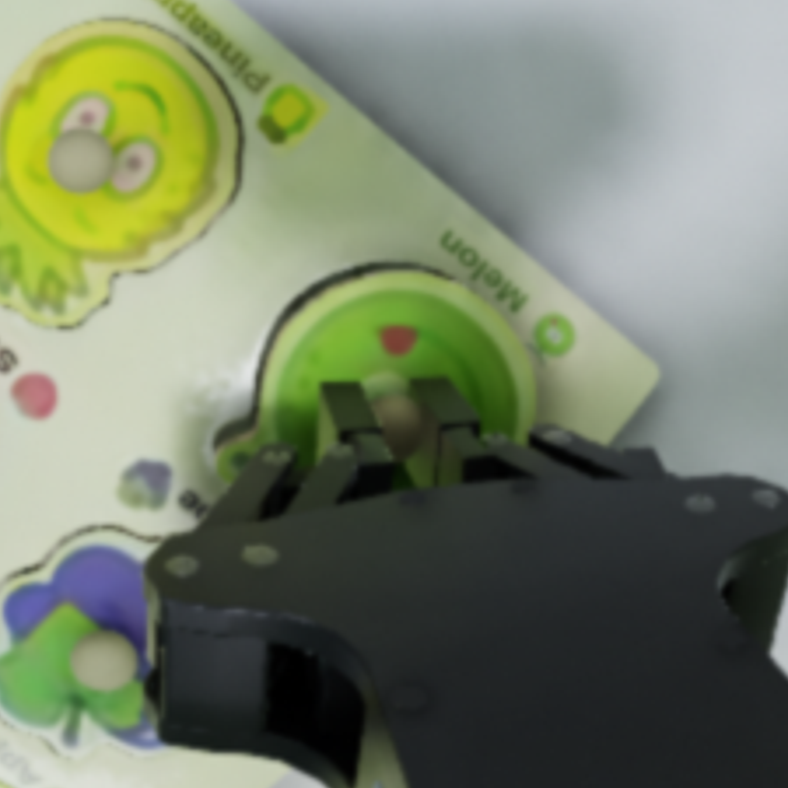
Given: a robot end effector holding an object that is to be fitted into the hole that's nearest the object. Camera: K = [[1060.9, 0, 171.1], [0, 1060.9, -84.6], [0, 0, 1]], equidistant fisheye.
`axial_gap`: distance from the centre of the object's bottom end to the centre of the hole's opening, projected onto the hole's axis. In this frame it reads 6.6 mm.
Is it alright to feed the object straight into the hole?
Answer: No. Tilt the object's rear end 6° left and 8° up in the image, pivoting on its leading end. Shift the object 0.0008 m up in the image. Then slide it straight in.
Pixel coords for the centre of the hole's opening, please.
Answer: (372, 422)
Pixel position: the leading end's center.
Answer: (375, 432)
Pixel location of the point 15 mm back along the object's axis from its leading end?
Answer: (394, 455)
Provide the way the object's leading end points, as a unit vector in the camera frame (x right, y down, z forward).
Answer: [-0.03, 0.19, 0.98]
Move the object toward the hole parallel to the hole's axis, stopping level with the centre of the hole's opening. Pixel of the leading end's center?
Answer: (372, 426)
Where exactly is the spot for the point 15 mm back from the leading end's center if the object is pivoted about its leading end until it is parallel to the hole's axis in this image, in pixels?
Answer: (385, 445)
